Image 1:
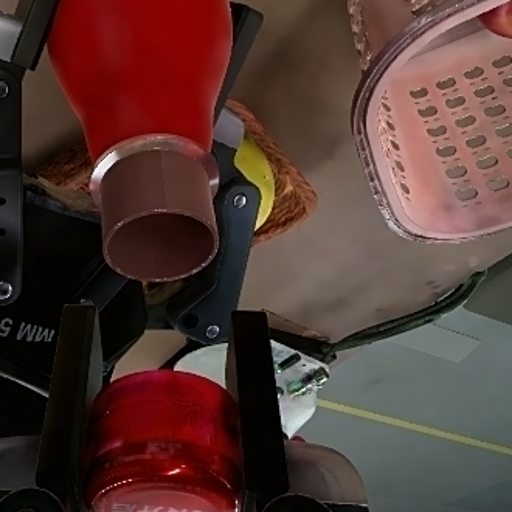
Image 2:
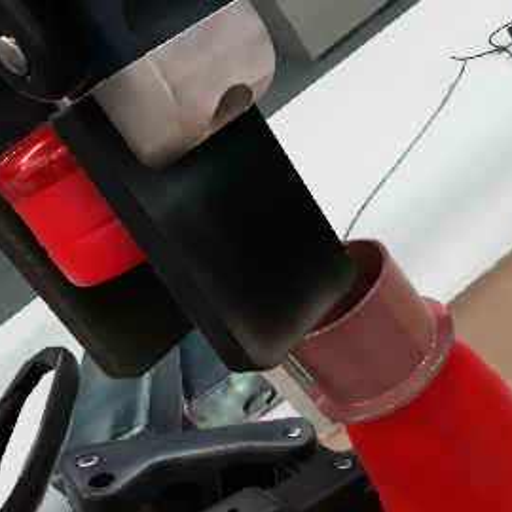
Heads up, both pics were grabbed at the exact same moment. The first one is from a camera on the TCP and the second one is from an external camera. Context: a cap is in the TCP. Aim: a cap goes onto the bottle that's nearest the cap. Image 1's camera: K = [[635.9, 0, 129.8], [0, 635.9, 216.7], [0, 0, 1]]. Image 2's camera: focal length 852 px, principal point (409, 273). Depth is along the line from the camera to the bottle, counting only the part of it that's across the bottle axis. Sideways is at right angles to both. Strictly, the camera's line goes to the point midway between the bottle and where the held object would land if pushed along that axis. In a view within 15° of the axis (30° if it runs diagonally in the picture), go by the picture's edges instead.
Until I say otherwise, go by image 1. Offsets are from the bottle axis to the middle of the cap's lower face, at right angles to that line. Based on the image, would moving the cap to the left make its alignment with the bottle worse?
Yes
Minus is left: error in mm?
-2.6 mm
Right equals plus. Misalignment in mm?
-2.6 mm
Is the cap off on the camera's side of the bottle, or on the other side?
the other side
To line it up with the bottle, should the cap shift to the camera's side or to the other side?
the camera's side
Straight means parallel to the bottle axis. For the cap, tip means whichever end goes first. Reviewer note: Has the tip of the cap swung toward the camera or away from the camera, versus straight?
The tip has swung 8.2° away from the camera.
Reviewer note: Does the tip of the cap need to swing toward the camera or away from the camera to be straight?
The tip needs to swing 8.2° toward the camera.
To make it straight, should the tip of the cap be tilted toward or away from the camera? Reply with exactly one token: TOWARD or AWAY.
TOWARD
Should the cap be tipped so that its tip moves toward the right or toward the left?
Its tip should move toward the left.
